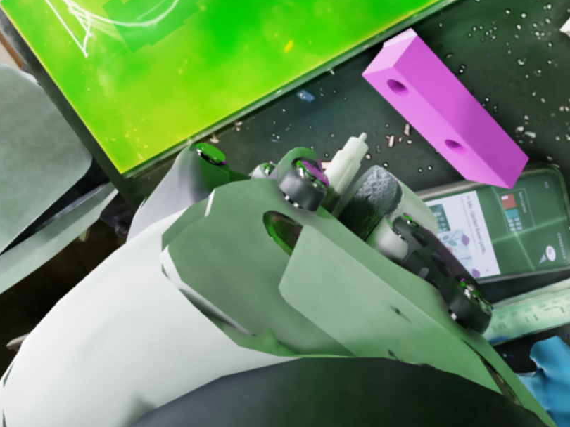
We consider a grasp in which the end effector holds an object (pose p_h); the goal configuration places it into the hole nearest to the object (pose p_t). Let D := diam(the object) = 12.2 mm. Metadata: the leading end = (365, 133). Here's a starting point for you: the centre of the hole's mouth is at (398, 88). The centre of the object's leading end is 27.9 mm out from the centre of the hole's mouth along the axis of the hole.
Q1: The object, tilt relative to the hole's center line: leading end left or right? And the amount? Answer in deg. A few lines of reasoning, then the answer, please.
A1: Leading end at (365, 133)
30 mm back along its center line: (331, 185)
If it were straight, that would be at (327, 184)
The difference has a component of 4.4 px right
At about 2.26 px/mm, that's 4.4 / 2.26 = 1.9 mm
Its rear end leans asin(1.9 / 30) = 4° that way, so its leading end points left
Answer: Left, 4 degrees
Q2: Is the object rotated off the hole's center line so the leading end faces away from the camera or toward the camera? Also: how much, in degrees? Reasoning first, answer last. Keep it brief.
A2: If it were straight, the object would be seen about 74° from end-on
It's seen about 66° from end-on
Its rear end leans 74 - 66 = 8° toward the camera, so its leading end points away from the camera
Answer: Away, 8 degrees
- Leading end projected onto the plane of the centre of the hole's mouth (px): (397, 90)
